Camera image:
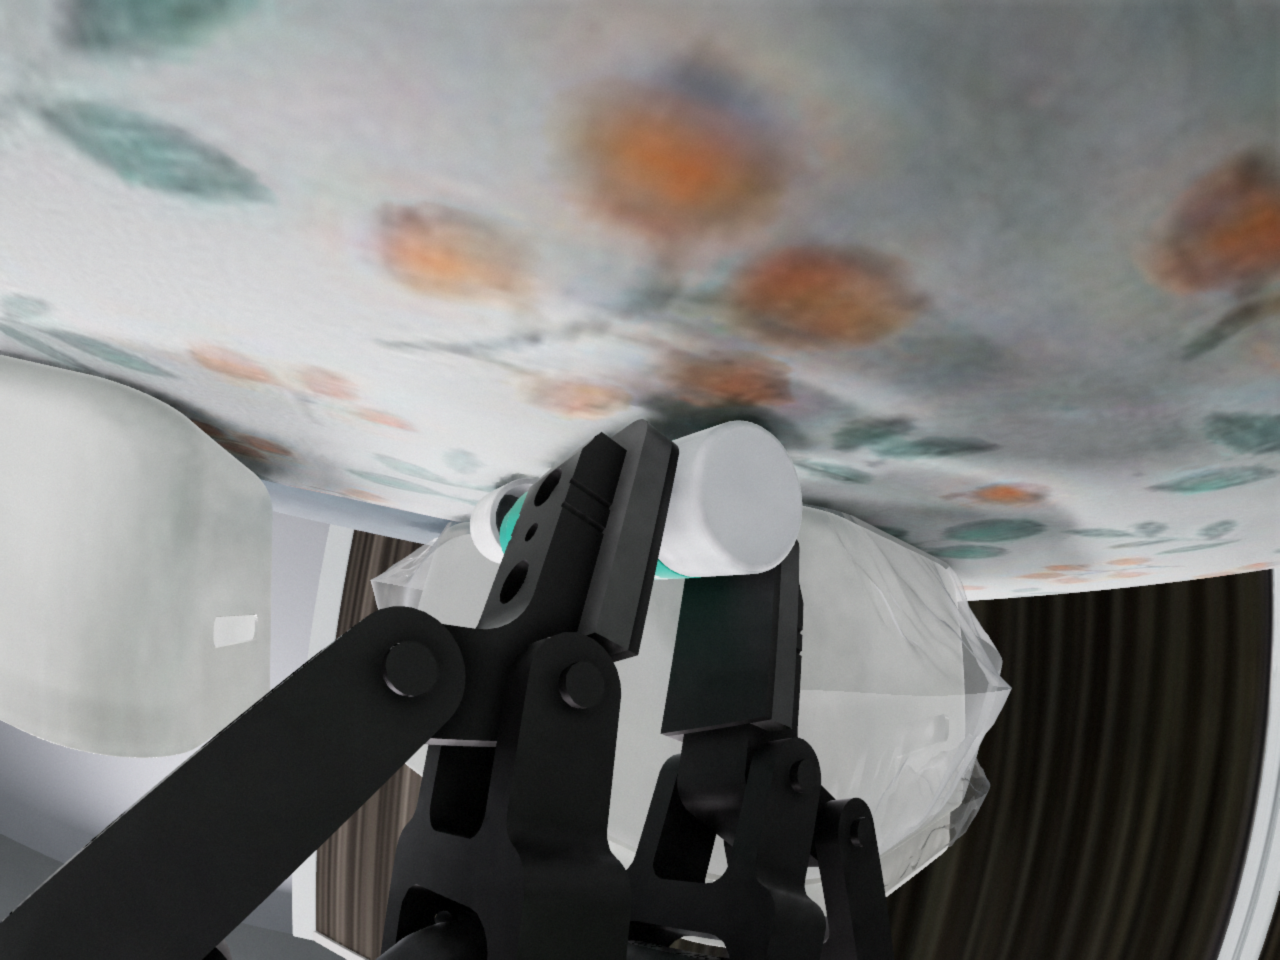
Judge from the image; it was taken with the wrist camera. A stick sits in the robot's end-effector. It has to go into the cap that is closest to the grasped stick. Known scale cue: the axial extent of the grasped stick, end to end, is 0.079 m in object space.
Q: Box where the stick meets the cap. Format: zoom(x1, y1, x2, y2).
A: zoom(430, 460, 620, 650)
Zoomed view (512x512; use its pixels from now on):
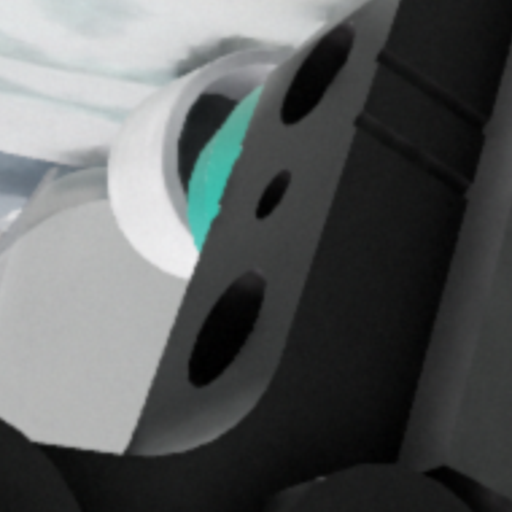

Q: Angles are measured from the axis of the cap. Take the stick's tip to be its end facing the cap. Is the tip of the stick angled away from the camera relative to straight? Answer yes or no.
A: no

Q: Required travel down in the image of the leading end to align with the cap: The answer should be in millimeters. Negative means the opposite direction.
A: -5.0

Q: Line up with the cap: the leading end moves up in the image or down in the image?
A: up

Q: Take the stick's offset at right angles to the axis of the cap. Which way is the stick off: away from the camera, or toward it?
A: toward

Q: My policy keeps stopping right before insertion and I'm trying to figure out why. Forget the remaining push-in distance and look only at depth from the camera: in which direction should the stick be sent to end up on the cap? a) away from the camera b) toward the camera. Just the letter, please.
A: a

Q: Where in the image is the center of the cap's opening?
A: (270, 159)

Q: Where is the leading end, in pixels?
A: (279, 208)

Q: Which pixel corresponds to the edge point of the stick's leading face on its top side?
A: (255, 110)

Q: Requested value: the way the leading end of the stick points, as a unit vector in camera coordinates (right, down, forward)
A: [-0.57, 0.16, 0.81]

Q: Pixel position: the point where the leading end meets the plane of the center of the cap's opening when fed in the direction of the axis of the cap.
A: (233, 218)

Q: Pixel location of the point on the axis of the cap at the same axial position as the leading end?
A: (319, 145)
